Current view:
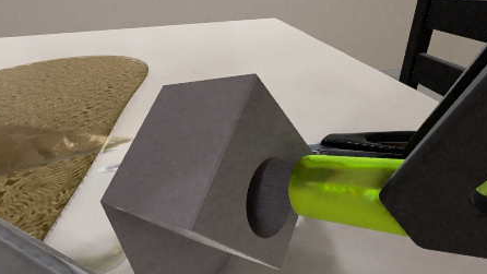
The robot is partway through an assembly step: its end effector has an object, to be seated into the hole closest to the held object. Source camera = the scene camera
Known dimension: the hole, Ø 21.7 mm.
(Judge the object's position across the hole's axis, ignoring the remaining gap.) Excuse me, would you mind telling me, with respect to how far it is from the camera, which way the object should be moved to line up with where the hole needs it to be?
Nearer the camera
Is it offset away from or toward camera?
Away
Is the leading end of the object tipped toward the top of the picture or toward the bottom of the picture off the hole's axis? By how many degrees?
0.7° down
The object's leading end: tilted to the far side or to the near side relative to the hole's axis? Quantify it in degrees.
0.2° to the far side
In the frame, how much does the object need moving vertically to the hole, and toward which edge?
4.6 mm, toward the bottom edge
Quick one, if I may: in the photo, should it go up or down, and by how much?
Down, 4.6 mm
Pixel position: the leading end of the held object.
[302, 185]
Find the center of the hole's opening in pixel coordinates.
[272, 197]
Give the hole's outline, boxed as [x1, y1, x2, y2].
[245, 156, 293, 238]
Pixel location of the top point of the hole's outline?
[278, 156]
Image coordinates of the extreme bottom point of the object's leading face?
[298, 215]
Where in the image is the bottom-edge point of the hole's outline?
[266, 238]
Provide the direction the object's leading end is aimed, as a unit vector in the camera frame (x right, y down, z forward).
[-0.80, -0.10, 0.59]
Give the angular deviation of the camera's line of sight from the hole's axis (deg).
56.3
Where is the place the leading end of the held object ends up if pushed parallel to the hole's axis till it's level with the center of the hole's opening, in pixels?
[293, 183]
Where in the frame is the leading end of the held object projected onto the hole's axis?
[282, 199]
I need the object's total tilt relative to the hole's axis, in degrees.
0.7
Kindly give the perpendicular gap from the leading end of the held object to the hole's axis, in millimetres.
10.5
